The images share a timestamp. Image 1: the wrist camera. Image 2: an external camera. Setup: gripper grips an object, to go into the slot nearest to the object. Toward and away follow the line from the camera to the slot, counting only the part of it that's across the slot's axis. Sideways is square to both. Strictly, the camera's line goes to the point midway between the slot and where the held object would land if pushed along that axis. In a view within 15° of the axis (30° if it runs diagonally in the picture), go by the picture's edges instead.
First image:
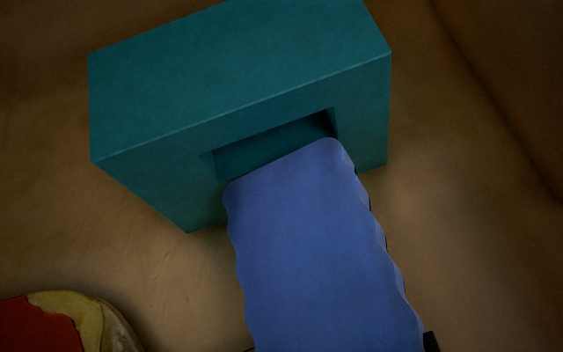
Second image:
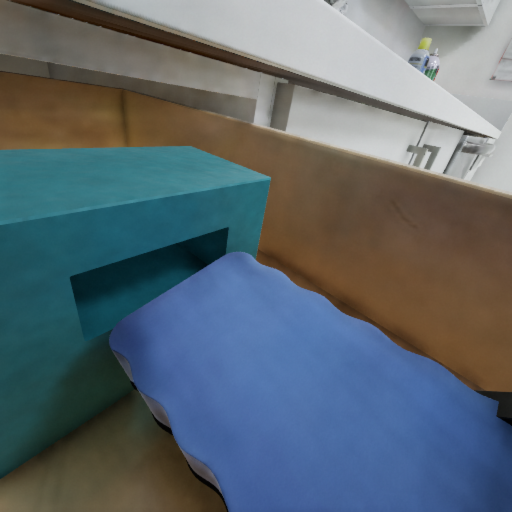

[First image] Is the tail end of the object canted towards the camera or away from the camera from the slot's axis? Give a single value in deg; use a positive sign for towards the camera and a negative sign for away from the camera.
1

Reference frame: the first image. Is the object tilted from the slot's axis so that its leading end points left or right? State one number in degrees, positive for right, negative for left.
0

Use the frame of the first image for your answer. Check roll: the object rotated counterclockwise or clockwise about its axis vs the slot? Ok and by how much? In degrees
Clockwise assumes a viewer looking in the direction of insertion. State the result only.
counterclockwise, 11 deg

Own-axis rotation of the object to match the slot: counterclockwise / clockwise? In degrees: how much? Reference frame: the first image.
clockwise, 11 deg

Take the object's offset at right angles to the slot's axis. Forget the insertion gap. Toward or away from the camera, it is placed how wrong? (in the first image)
Too far away from the camera

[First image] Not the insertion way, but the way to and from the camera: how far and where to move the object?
8.3 mm closer to the camera

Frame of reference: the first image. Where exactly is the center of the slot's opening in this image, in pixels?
(271, 147)

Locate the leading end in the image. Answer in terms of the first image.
(285, 170)

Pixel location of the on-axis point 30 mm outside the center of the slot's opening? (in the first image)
(292, 212)

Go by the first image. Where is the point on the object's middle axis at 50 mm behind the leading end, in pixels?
(321, 287)

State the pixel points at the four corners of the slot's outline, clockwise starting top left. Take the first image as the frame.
(196, 155), (333, 106), (339, 140), (218, 182)

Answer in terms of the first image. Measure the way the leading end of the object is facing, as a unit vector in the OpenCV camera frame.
[-0.25, -0.82, 0.51]

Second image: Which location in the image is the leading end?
(183, 304)

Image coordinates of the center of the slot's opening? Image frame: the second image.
(167, 276)

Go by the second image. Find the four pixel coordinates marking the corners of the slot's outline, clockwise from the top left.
(67, 277), (228, 226), (223, 276), (85, 342)

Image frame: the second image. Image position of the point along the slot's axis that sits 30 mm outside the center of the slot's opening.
(226, 327)

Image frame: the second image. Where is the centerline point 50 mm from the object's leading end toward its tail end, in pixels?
(301, 408)

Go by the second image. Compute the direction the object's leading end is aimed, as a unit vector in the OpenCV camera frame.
[-0.74, -0.43, 0.52]

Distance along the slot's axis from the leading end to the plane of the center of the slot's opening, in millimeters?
7.5 mm

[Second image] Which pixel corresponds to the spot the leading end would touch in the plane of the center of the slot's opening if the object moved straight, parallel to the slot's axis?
(171, 293)

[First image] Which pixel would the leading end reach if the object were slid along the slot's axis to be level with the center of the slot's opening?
(280, 156)

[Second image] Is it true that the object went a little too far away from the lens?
Yes

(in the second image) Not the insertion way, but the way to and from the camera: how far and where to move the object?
8.0 mm closer to the camera

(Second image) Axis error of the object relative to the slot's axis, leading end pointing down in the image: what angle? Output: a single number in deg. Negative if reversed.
1
